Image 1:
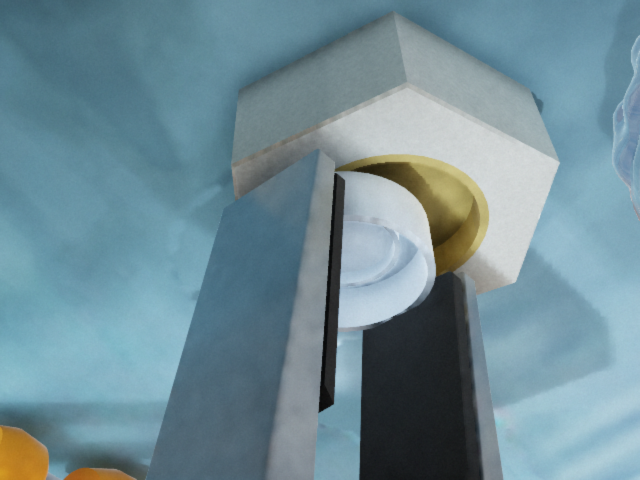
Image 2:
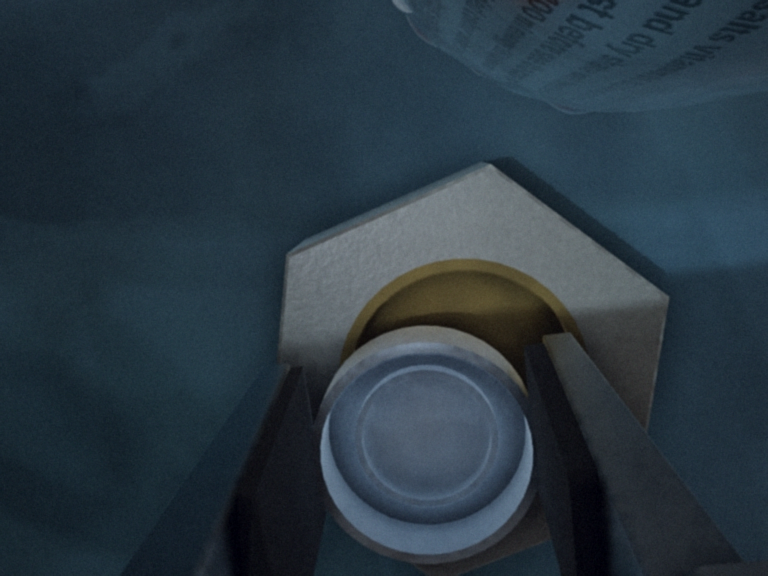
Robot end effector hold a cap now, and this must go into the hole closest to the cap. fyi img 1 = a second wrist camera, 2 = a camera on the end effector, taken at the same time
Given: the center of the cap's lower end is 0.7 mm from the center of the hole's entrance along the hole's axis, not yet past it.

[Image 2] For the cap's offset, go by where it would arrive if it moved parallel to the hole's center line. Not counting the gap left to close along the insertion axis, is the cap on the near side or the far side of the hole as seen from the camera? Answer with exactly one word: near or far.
far
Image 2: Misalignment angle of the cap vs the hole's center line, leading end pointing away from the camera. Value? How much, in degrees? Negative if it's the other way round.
-0.7
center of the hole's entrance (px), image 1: (388,231)
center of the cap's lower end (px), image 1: (342,232)
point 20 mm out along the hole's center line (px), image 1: (398,311)
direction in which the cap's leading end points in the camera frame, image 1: [-0.01, -0.73, 0.68]
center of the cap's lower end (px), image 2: (426,428)
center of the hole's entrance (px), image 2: (463,383)
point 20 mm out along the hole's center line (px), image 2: (470,423)
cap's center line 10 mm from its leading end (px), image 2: (426,450)
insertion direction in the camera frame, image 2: [0.04, -0.16, 0.99]
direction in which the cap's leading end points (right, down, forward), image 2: [0.06, -0.17, 0.98]
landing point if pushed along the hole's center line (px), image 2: (426,426)
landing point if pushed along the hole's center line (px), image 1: (342,229)
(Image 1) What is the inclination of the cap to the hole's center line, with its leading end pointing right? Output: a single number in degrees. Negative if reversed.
1.1
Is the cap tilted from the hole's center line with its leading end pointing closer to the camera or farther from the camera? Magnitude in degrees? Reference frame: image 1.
farther, 0.4°
